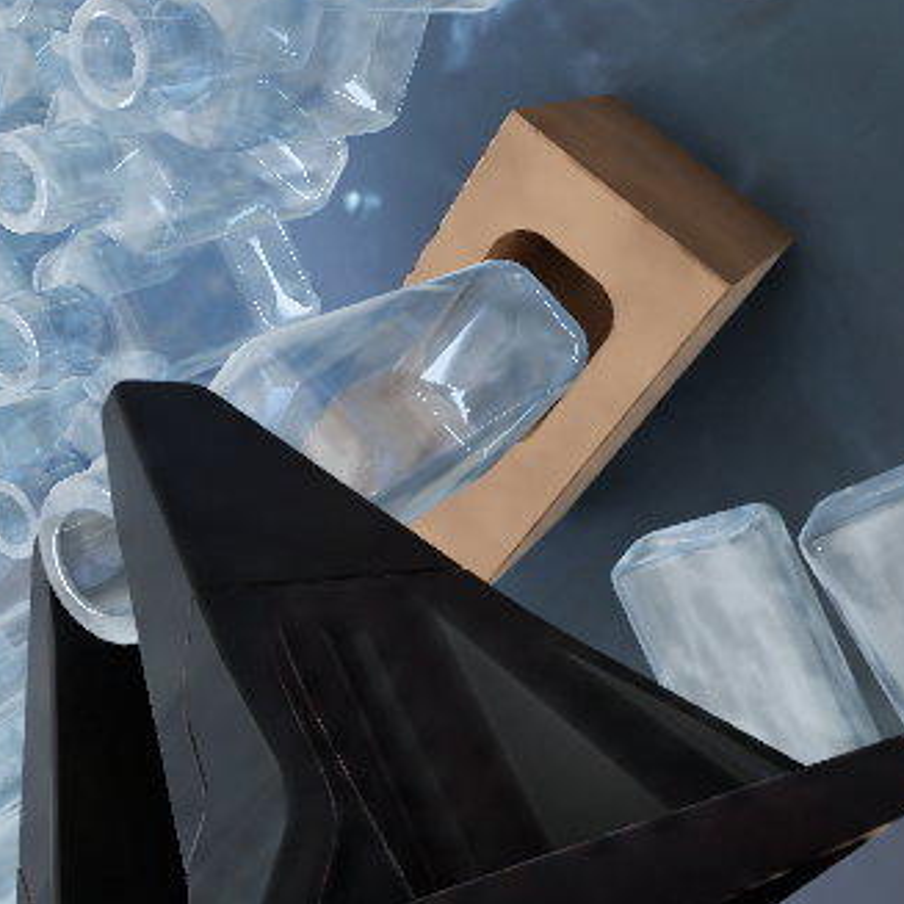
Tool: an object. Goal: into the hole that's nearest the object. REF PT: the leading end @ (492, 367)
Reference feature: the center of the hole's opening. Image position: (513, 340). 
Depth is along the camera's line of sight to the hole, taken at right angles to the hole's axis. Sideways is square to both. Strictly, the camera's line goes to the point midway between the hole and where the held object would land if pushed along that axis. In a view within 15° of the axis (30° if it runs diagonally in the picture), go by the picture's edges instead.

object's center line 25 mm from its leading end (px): (407, 409)
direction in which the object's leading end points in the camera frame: [0.51, -0.25, 0.83]
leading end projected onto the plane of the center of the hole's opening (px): (538, 339)
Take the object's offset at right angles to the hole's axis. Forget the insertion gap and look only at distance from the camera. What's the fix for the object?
Move it away from the camera.
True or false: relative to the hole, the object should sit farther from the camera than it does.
True
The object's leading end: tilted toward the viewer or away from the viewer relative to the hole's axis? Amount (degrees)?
1° toward
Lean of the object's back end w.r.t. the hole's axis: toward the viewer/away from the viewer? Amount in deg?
1° away
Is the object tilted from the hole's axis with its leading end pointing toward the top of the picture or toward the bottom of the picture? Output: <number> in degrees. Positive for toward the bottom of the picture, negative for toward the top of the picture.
2
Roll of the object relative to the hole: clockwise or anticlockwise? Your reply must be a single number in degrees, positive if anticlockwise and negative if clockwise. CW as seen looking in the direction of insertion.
-6
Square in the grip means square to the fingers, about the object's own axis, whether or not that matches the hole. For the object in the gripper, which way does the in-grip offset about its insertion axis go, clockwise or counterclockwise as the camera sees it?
clockwise
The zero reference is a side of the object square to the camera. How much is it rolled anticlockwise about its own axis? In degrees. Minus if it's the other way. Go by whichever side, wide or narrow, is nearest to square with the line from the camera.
19
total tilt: 3°
